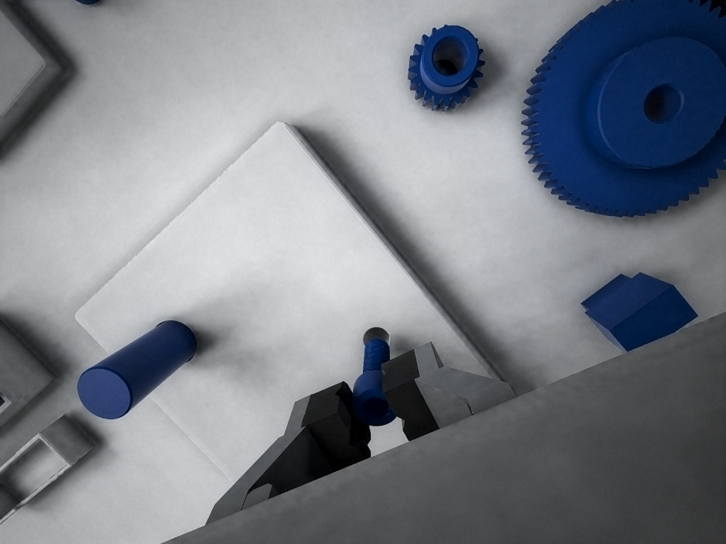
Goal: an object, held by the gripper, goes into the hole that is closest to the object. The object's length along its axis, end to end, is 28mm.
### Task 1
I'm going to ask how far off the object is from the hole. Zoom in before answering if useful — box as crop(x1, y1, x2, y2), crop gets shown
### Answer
crop(320, 310, 420, 410)
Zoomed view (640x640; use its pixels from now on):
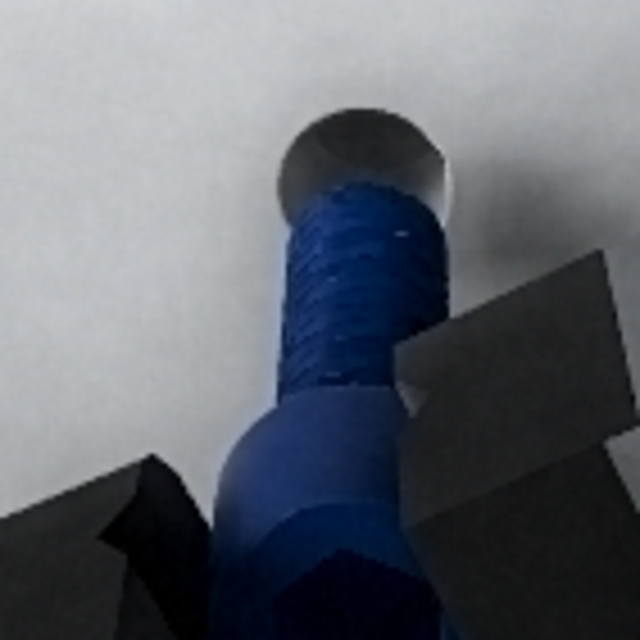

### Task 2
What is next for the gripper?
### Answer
Swing the object's rear end 3 degrees left and 9 degrees towards the camera, pivoting on its leading end. Shift the object 1 mm left. Then slide it straight in.

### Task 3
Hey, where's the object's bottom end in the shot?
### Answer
(367, 245)

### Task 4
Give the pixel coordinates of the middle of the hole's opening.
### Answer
(364, 190)

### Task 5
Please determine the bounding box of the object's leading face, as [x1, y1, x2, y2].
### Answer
[288, 176, 447, 312]

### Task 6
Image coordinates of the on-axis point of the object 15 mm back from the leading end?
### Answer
(363, 426)

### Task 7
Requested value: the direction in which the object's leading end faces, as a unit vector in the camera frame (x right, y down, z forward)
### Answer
[0.05, -0.38, 0.93]

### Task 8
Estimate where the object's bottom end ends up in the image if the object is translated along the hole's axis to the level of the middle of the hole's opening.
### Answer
(374, 191)

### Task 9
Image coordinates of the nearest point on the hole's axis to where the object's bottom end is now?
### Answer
(357, 244)
